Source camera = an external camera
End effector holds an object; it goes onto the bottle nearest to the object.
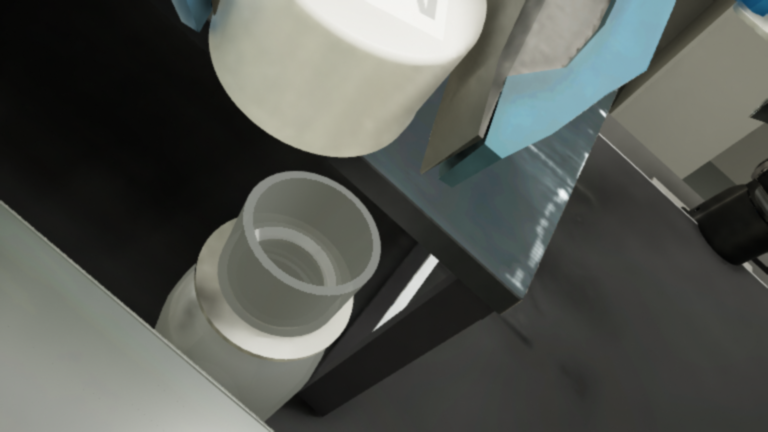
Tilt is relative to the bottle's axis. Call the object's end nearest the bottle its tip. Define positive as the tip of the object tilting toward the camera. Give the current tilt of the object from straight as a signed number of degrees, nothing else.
-12
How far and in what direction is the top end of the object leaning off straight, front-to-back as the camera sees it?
12° toward the camera
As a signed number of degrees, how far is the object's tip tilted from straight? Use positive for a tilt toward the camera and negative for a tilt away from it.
-12°
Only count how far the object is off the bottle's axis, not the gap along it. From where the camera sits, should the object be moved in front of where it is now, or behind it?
in front
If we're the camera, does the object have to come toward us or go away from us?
toward us
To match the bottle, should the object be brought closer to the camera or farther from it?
Closer
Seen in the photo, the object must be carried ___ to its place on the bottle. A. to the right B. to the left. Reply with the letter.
A
